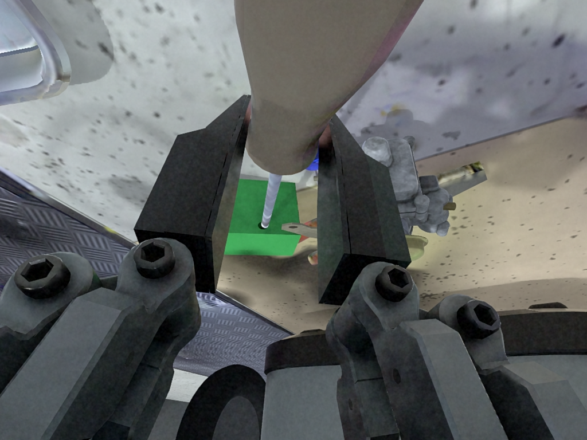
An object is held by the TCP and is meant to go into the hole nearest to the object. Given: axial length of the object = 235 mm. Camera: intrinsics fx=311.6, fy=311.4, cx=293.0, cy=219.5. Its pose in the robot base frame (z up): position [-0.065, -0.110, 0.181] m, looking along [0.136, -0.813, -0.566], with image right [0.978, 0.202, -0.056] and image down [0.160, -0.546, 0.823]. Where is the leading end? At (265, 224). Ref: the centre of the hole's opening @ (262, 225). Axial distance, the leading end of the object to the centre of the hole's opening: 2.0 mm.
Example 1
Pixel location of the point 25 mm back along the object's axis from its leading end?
(267, 217)
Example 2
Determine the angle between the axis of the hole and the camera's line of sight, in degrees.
33
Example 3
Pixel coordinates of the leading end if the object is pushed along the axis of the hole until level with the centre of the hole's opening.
(264, 225)
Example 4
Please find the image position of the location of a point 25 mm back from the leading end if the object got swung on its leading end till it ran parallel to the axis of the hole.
(269, 205)
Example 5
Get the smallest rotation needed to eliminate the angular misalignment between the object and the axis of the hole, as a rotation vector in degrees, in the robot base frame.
[-22, 0, -1]
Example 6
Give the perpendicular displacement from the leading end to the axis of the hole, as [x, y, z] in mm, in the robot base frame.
[-1.6, 0.0, 0.1]
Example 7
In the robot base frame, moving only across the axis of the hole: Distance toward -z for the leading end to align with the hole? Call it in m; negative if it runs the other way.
-0.0001
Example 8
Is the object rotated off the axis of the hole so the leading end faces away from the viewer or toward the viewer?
away
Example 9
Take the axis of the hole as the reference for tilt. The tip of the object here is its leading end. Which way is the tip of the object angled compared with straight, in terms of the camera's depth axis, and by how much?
Away from the camera, 22°
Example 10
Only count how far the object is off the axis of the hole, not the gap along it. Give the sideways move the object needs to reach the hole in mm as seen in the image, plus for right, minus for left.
-1.6 mm
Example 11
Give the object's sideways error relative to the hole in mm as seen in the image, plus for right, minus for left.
+1.6 mm
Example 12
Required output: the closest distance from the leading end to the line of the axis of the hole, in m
0.0016
